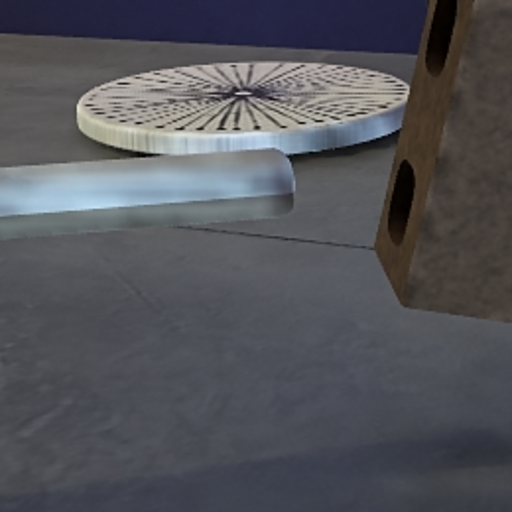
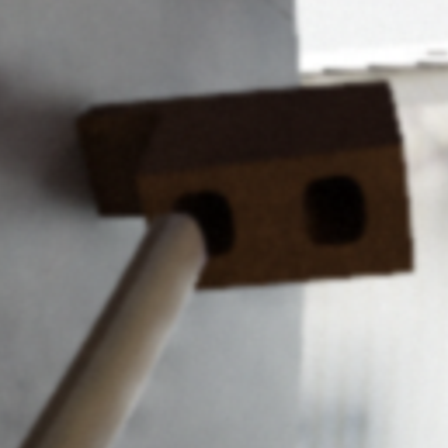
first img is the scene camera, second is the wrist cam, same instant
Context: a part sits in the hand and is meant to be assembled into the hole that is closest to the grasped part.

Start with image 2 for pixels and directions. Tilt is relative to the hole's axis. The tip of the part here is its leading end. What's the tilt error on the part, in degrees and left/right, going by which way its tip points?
8° right
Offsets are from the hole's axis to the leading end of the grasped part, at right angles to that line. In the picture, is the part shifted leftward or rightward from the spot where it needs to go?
It's shifted leftward.
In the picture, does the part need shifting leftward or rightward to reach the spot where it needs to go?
It needs shifting rightward.
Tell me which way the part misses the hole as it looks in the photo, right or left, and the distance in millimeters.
Left, 3.0 millimeters
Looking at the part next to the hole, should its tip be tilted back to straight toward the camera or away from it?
Its tip should be tilted back away from the camera.
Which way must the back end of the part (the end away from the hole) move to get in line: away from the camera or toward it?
Toward it
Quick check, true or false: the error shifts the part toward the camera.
True
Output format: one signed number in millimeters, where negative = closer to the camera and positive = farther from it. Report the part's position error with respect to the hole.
-4.4
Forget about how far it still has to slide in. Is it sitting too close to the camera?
Yes
